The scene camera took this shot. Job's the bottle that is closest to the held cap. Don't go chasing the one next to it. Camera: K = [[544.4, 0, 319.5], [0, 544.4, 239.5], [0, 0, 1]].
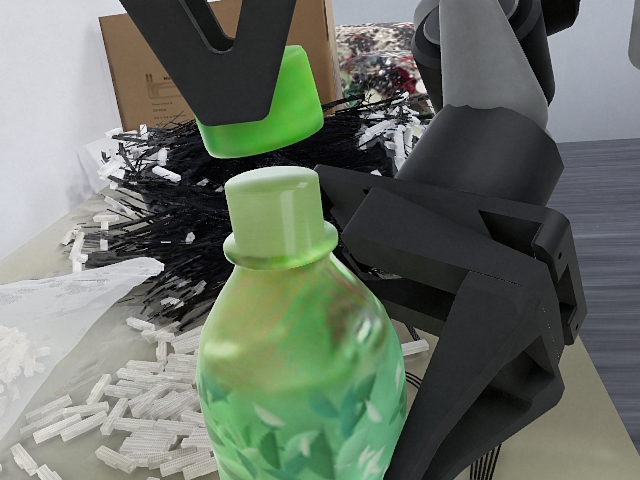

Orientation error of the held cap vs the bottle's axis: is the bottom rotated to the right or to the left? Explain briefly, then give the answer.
Bottom at [266, 136]
10 mm back along its center line: [255, 96]
If it were straight, that would be at [260, 95]
The difference has a component of 5.5 px to the left
At about 4.15 px/mm, that's 5.5 / 4.15 = 1.3 mm
Its rear end leans asin(1.3 / 10) = 7° that way, so its bottom points to the right
=> Right

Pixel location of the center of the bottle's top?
[271, 180]

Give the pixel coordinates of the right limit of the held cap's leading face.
[324, 121]

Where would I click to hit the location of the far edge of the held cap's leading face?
[264, 123]

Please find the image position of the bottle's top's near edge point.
[273, 195]

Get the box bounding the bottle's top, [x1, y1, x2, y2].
[224, 165, 318, 196]

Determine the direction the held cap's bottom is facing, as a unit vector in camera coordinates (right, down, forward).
[0.23, 0.88, 0.42]

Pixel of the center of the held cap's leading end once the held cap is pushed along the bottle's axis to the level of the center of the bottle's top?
[272, 179]
